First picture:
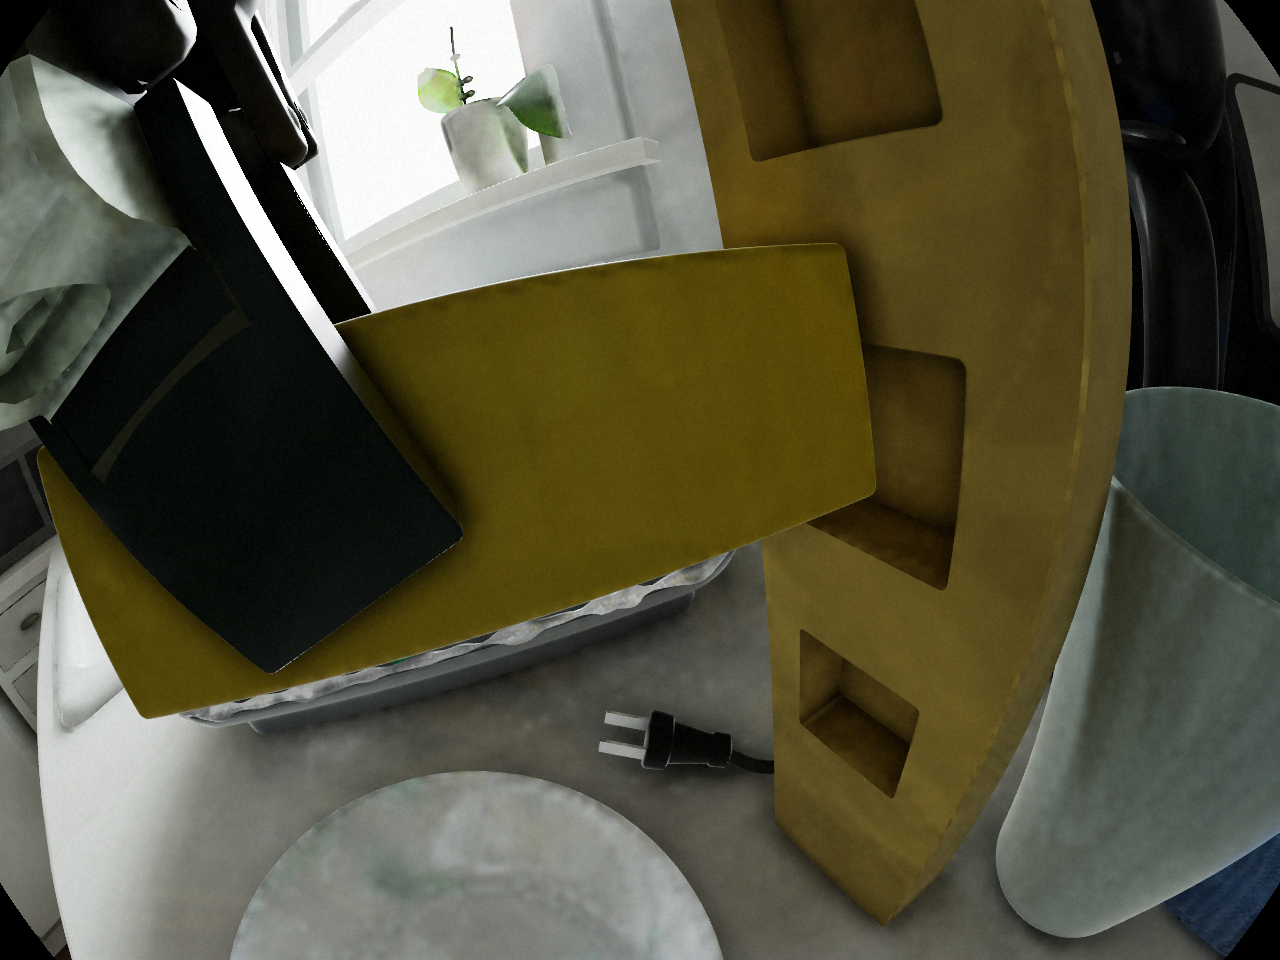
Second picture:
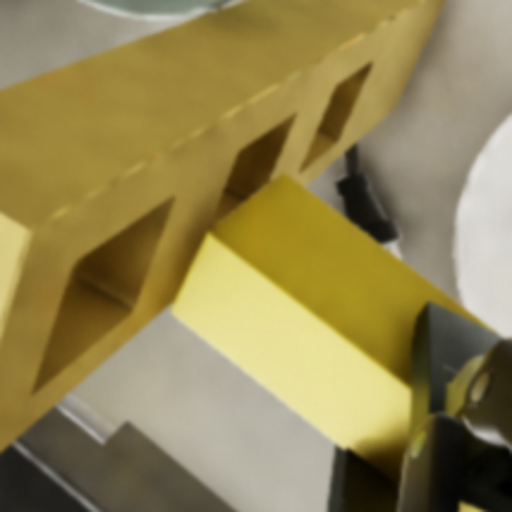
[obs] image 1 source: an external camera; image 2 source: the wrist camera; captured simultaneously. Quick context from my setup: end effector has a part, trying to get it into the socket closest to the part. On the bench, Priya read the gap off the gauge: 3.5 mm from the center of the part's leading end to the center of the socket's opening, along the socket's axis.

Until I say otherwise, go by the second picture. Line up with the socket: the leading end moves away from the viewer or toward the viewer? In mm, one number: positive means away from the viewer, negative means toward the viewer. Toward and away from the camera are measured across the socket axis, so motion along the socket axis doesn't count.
4.6
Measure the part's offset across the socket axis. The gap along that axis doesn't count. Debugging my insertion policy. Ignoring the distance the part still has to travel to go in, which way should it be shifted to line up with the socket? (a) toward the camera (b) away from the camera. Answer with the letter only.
b
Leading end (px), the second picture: (226, 239)
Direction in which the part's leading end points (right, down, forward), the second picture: [-0.80, -0.59, 0.11]
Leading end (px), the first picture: (794, 370)
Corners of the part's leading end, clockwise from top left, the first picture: (723, 279), (847, 240), (880, 495), (754, 461)
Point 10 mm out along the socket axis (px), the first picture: (812, 485)
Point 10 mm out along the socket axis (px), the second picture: (287, 204)
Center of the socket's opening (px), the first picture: (865, 456)
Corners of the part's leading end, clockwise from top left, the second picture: (207, 229), (284, 168), (243, 248), (167, 313)
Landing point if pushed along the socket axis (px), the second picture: (213, 231)
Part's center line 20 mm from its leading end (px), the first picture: (650, 403)
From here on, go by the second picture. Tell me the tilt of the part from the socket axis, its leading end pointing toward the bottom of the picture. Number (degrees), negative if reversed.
-7
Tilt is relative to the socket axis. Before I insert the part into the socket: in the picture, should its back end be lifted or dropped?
Lifted
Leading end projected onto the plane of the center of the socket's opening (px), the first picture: (813, 364)
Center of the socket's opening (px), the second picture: (249, 182)
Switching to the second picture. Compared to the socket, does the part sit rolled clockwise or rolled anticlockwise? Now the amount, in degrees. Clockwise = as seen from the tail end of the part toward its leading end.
Anticlockwise, 9°
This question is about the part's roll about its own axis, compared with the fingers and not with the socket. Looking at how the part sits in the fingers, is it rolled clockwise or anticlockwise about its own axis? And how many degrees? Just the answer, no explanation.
Anticlockwise, 14°
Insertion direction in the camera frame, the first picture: [0.86, -0.36, 0.37]
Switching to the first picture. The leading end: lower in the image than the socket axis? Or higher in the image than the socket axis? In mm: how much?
Higher, 13.5 mm
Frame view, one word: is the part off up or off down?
up
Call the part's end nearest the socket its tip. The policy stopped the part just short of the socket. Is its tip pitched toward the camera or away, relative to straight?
Its tip is pitched toward the camera.
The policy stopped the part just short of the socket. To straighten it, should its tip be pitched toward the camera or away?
Its tip should be pitched away from the camera.
